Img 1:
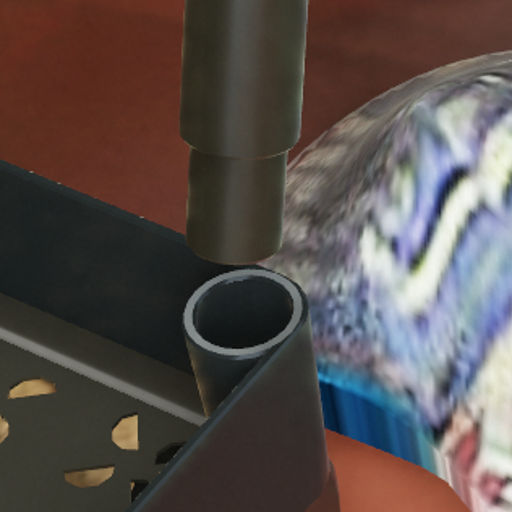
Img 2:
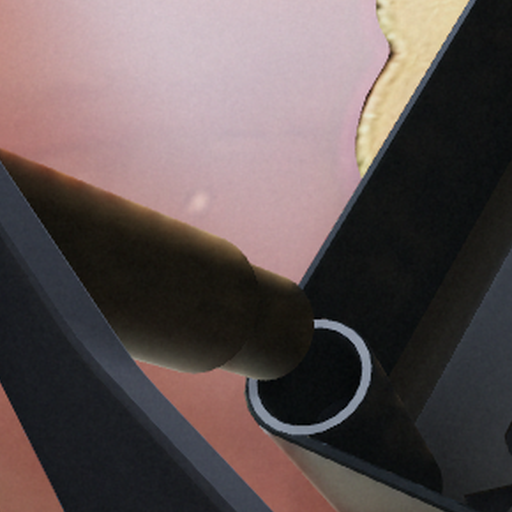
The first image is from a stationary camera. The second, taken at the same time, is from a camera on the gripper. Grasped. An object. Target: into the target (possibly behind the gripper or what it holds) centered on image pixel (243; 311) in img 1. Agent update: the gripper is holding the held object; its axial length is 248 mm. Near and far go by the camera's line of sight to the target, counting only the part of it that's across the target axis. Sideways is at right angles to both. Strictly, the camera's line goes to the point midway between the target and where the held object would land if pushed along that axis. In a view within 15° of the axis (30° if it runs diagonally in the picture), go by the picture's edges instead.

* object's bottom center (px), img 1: (233, 245)
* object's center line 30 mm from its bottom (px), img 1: (243, 49)
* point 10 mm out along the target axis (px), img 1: (233, 262)
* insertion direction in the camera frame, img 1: [0.10, 0.71, 0.70]
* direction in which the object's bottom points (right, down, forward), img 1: [-0.07, 0.90, 0.44]
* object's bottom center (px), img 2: (268, 327)
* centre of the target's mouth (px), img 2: (308, 376)
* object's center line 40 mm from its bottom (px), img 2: (89, 266)
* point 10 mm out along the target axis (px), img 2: (281, 338)
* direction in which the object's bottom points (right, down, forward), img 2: [0.61, 0.30, 0.73]
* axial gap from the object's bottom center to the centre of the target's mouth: 13.4 mm
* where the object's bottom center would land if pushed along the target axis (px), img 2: (305, 377)
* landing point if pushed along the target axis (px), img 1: (246, 310)
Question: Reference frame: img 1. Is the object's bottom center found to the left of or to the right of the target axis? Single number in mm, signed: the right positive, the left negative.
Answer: 0.5
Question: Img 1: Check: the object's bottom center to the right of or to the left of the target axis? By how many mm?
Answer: right, 0.5 mm
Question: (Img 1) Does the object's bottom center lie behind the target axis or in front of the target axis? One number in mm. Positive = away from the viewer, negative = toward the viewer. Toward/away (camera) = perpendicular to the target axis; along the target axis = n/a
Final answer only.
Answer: 0.1
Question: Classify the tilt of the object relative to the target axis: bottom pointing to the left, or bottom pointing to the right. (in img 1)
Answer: left
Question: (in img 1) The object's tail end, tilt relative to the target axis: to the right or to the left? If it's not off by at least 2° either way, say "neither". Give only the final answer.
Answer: right
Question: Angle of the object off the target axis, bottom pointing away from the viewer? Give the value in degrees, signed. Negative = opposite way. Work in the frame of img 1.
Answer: -17
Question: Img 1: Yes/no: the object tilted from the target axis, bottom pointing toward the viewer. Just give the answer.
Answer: yes
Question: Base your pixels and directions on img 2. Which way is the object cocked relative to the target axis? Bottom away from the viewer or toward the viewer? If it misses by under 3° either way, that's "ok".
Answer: away
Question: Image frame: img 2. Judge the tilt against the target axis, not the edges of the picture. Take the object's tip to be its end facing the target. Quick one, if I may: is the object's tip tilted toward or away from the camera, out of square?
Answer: Away
